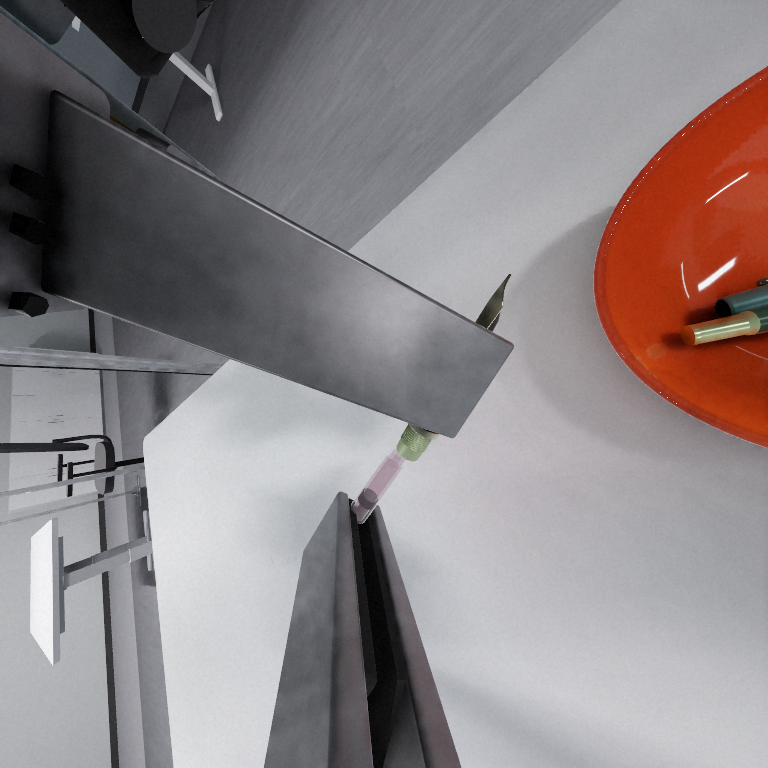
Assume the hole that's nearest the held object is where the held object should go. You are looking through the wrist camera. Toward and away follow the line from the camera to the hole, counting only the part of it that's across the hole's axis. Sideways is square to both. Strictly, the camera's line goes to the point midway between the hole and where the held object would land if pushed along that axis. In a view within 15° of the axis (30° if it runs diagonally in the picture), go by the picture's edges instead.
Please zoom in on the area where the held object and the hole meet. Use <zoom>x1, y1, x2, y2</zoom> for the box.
<zoom>330, 400, 450, 520</zoom>
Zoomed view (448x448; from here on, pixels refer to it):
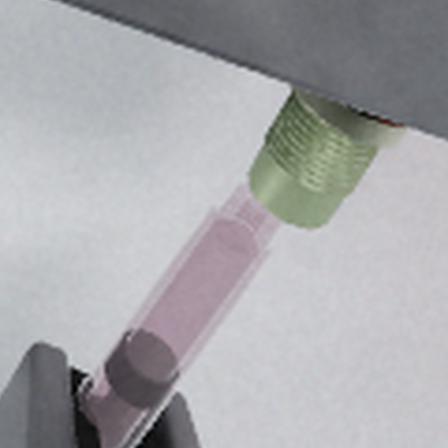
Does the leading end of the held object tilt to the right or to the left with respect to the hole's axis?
right
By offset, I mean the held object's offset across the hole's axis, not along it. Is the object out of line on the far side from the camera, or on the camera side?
On the far side from the camera, 2 mm.
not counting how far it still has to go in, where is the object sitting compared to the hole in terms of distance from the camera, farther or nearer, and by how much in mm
farther, 2 mm
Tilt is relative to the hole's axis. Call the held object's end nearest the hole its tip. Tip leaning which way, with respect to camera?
Away from the camera.
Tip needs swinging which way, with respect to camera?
Toward the camera.
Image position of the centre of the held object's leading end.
(259, 204)
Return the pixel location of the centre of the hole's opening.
(286, 198)
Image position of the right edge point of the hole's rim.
(321, 221)
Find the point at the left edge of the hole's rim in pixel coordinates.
(252, 175)
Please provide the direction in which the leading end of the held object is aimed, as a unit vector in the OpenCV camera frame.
[0.52, -0.82, -0.24]
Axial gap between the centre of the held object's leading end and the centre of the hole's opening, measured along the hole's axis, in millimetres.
3 mm
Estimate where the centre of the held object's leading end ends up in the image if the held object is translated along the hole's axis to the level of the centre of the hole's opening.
(274, 180)
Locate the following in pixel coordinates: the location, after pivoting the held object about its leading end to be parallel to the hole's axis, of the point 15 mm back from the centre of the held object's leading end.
(187, 323)
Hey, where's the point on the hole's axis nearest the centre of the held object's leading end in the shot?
(272, 222)
